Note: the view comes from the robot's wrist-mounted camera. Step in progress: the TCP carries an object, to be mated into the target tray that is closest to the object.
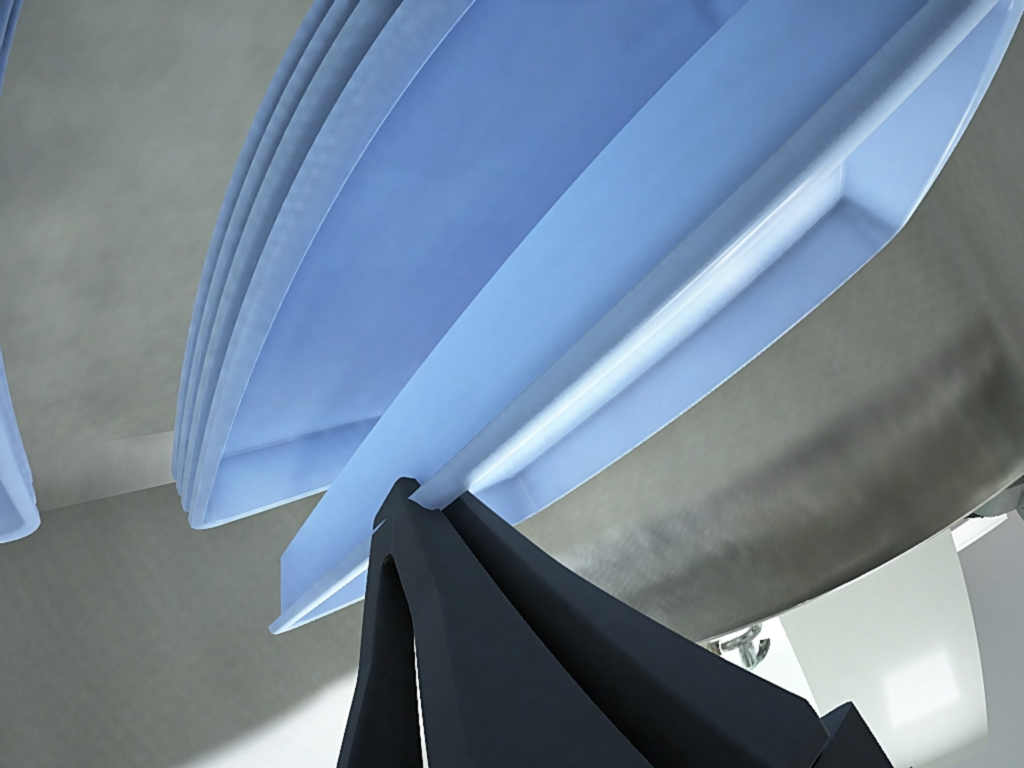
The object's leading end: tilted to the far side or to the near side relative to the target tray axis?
Far side

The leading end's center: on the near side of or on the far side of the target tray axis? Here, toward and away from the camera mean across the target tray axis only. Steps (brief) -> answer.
Leading end at (576, 369), target tray at (502, 342)
Gap along the axis ≈ 21.6 mm
Pushed straight in, it lands at (547, 322)
Its miss has a component of 5.3 px to the far side
Scale that way ≈ 0.77 px/mm
Offset = 5.3 / 0.77 = 6.9 mm
Answer: Far side

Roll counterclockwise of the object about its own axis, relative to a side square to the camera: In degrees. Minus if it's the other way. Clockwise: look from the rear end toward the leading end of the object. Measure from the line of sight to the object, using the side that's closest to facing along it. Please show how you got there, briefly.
Across its leading end, its midline runs from (416, 510) to (842, 121)
Square to the camera, that would run from (330, 533) to (818, 200)
So it's rolled about 28° counterclockwise
Answer: +28

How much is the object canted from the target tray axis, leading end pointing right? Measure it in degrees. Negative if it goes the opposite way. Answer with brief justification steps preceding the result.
Leading end at (576, 369)
30 mm back along its center line: (621, 437)
If it were straight, that would be at (618, 440)
The difference has a component of 3.9 px right
At about 2.77 px/mm, that's 3.9 / 2.77 = 1.4 mm
Its rear end leans asin(1.4 / 30) = 3° that way, so its leading end points left
Answer: -3

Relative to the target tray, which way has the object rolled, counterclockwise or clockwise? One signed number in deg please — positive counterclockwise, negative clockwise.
-1
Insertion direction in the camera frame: [-0.48, -0.85, 0.21]
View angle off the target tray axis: 73 degrees
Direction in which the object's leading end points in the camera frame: [-0.50, -0.81, 0.30]
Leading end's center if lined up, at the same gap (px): (531, 392)
